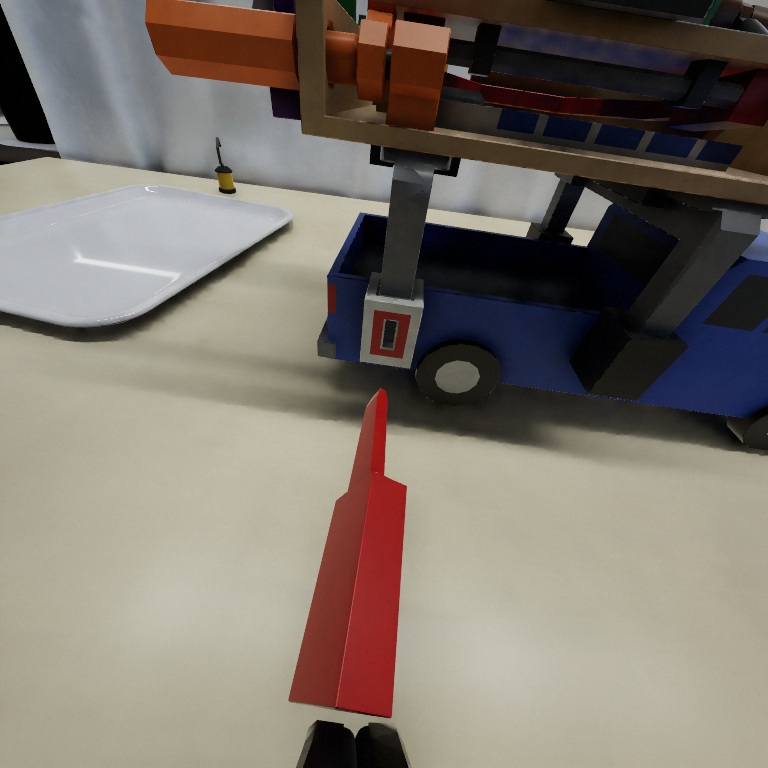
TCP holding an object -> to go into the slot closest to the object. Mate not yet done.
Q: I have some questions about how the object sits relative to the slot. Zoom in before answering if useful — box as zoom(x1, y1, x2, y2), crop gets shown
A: zoom(250, 240, 480, 470)
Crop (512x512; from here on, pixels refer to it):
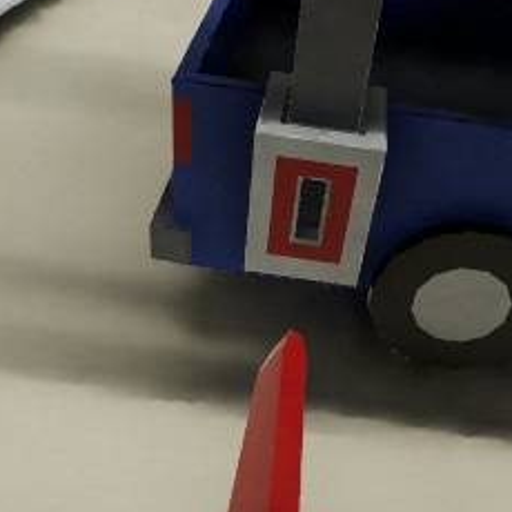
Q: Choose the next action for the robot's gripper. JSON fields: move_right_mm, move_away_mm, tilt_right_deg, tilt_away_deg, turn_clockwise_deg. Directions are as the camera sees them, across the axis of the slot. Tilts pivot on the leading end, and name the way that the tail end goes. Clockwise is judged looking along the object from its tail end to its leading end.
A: {"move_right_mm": 0.4, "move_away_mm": -1.9, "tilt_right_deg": 1, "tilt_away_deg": 0, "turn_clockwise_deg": -26}
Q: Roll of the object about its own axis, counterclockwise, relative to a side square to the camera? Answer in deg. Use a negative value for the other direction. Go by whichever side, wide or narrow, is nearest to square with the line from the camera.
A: -24.3
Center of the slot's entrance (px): [310, 213]
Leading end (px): [286, 343]
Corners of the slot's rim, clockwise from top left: [300, 178], [329, 182], [319, 245], [292, 240]
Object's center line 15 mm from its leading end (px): [272, 422]
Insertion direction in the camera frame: [0.10, -0.67, 0.73]
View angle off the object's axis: 45.0°
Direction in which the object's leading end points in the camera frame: [0.11, -0.67, 0.73]
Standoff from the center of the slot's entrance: 31.5 mm
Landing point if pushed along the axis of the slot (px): [306, 221]
